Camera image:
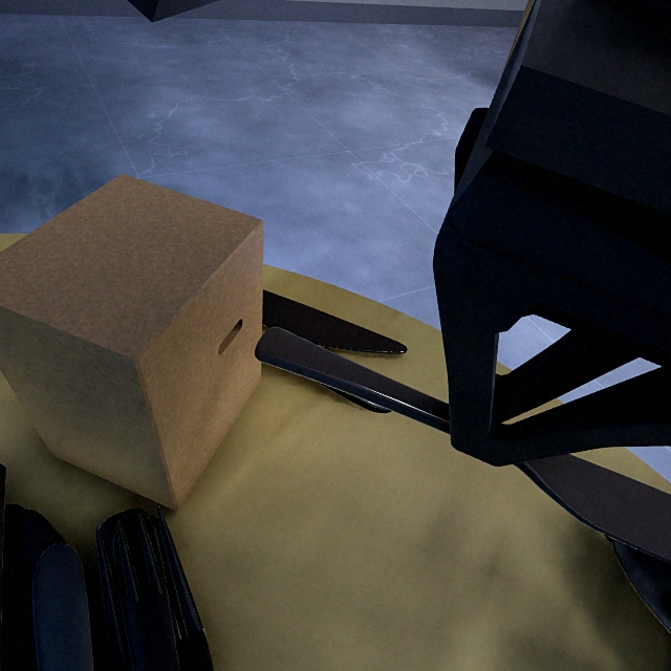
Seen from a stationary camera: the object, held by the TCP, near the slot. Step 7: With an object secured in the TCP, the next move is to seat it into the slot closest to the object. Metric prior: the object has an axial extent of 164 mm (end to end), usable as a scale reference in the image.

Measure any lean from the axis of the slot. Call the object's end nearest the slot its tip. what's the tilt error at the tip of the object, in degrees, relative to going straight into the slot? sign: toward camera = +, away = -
+3°
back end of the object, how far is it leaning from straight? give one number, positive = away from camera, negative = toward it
+3°
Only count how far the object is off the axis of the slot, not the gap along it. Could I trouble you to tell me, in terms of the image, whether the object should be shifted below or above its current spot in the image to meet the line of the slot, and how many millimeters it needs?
Below, 2.1 mm
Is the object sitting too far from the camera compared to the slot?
Yes
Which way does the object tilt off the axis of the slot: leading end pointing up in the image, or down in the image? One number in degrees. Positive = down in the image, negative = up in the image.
-2
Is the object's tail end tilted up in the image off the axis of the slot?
no
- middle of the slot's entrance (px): [230, 336]
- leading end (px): [261, 340]
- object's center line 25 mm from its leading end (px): [337, 372]
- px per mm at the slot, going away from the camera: 1.2
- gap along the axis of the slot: 0.86 cm
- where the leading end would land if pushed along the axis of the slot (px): [235, 330]
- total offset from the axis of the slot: 0.29 cm
